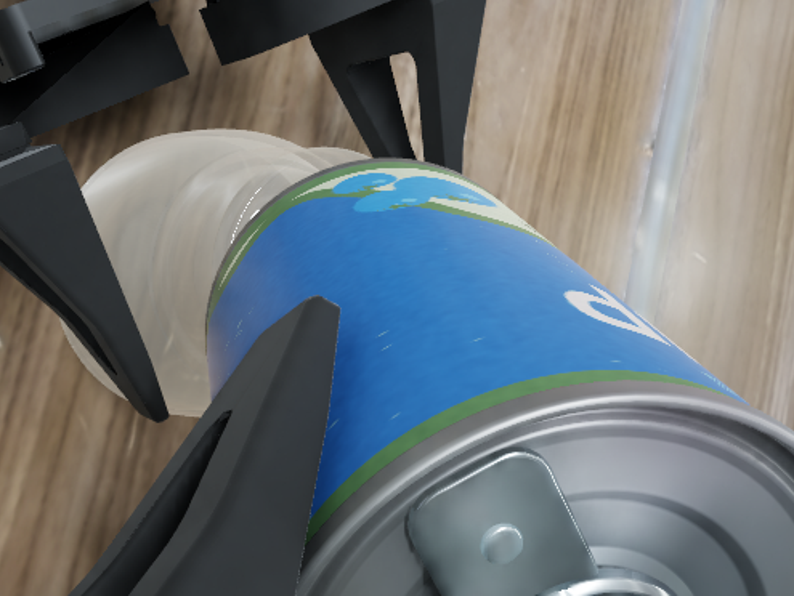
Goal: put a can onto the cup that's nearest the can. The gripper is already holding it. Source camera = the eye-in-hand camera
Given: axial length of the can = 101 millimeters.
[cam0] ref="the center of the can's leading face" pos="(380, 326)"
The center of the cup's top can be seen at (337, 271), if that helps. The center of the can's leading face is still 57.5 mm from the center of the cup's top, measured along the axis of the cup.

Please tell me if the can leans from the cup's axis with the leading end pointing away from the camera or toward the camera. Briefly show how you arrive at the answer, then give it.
Leading end at (380, 326)
50 mm back along its center line: (449, 454)
If it were straight, that would be at (544, 341)
The difference has a component of 74.1 px toward the camera
At about 5.82 px/mm, that's 74.1 / 5.82 = 12.7 mm
Its tail end leans asin(12.7 / 50) = 15° that way, so its leading end points away from the camera
=> Away

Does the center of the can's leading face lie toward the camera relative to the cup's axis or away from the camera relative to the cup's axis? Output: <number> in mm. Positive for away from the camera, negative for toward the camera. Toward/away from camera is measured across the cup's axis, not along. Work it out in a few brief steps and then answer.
Leading end at (380, 326), cup at (337, 271)
Gap along the axis ≈ 57.5 mm
Pushed straight on, it lands at (264, 316)
Its miss has a component of 71.0 px toward the camera
Scale that way ≈ 3.85 px/mm
Offset = 71.0 / 3.85 = 18.4 mm
=> -18.4

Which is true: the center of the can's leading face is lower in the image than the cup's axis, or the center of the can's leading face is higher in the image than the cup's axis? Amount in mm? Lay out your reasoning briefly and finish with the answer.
Leading end at (380, 326), cup at (337, 271)
Gap along the axis ≈ 57.5 mm
Pushed straight on, it lands at (264, 316)
Its miss has a component of 47.4 px down in the image
Scale that way ≈ 4.2 px/mm
Offset = 47.4 / 4.2 = 11.3 mm
=> 11.3 mm lower
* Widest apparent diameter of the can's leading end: 346 px
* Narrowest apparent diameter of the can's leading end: 315 px
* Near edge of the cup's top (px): (220, 265)
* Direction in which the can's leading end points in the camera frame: [-0.21, -0.26, 0.94]
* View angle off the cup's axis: 26°
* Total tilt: 24°
